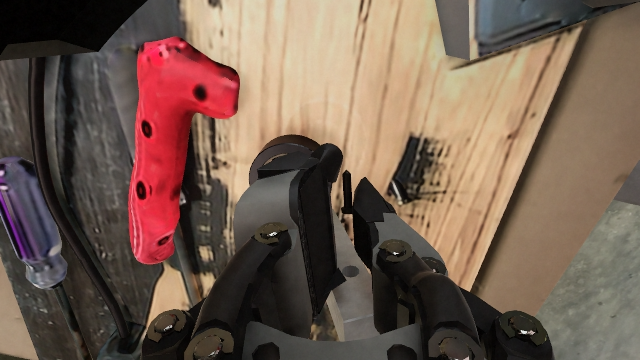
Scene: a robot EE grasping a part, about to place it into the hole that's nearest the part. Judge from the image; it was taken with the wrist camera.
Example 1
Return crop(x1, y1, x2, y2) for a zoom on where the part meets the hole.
crop(270, 170, 420, 320)
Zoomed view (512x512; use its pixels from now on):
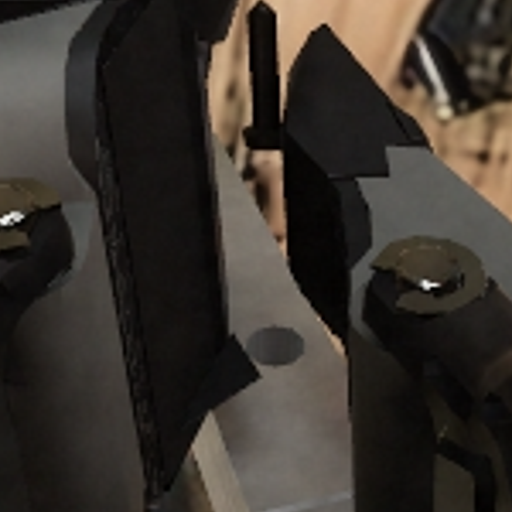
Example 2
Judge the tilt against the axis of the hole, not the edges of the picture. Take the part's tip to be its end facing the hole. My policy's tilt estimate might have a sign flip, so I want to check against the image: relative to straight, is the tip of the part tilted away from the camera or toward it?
The tip is tilted toward the camera.
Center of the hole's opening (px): [275, 345]
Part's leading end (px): [268, 145]
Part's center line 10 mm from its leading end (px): [264, 68]
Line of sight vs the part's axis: 70.0°
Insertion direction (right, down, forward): [0.09, 0.91, 0.41]
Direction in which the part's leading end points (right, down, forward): [0.07, 0.97, 0.24]
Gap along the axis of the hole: 32.0 mm
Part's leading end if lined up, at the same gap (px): [263, 145]
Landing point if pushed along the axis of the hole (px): [279, 345]
